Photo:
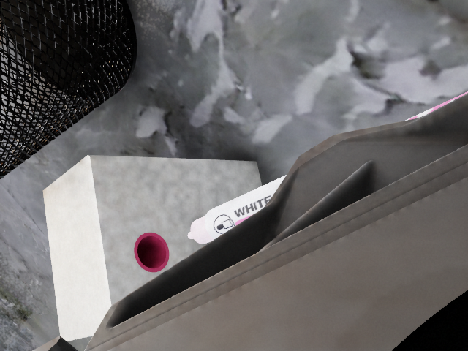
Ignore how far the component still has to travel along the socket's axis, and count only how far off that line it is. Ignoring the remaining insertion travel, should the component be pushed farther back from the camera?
Yes.
